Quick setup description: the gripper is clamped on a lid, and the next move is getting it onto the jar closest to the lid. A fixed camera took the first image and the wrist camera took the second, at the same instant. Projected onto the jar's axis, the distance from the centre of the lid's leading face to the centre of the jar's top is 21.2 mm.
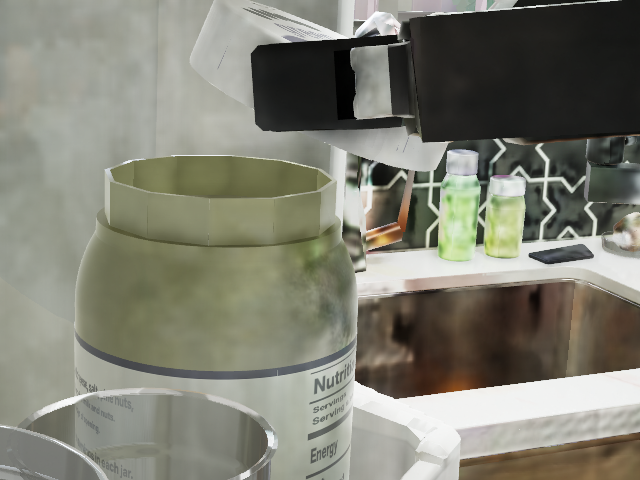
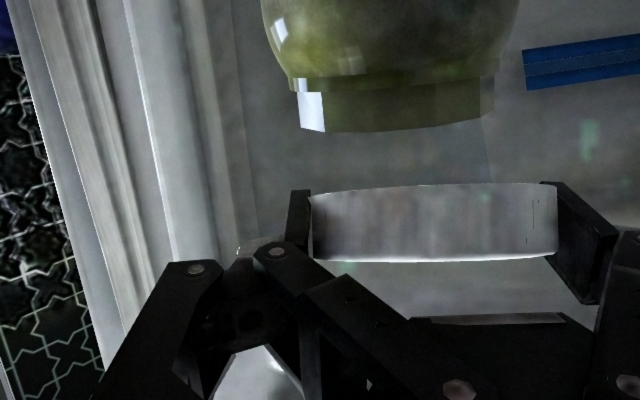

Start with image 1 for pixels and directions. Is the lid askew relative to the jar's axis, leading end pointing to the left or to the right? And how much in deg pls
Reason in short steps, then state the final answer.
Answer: Leading end at (314, 111)
10 mm back along its center line: (329, 79)
If it were straight, that would be at (316, 76)
The difference has a component of 13.0 px to the right
At about 3.59 px/mm, that's 13.0 / 3.59 = 3.6 mm
Its tail end leans asin(3.6 / 10) = 21° that way, so its leading end points to the left
Answer: 21° left
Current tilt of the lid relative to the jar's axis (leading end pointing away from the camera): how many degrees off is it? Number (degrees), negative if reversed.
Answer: 4
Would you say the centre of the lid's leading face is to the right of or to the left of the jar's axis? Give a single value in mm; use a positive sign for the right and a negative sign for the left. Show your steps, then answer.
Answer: Leading end at (314, 111), jar at (220, 174)
Gap along the axis ≈ 21.2 mm
Pushed straight on, it lands at (312, 186)
Its miss has a component of 91.7 px to the right
Scale that way ≈ 3.45 px/mm
Offset = 91.7 / 3.45 = 26.6 mm
Answer: 26.6
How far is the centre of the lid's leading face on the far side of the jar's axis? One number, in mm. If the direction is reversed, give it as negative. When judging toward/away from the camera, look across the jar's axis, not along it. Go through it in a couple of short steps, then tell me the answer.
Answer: Image 1: leading end at (314, 111), jar at (220, 174)
Image 2: leading end at (425, 194), jar at (393, 115)
Let g be the gap along the axis, d the offset away from image 1's camera, and s the offset to the right in image 1
s ≈ 26.6 mm
In image 1 it looks 18.0 mm out along the axis: 0.98 g + 0.19 d - 0.01 s = 18.0
In image 2 it looks 8.5 mm across the axis (right is positive): -0.98 d - 0.21 s = 8.5
Solving: g = 21.4 mm, d = -14.4 mm
Answer: -14.4
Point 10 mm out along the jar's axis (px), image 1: (221, 140)
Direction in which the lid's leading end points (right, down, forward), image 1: [-0.40, 0.88, 0.26]
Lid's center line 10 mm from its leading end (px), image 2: (426, 225)
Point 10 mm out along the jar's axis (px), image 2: (395, 142)
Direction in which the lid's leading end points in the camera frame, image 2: [-0.03, -1.00, 0.06]
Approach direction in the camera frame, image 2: [-0.10, -0.95, -0.30]
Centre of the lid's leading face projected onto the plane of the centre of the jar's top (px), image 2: (422, 127)
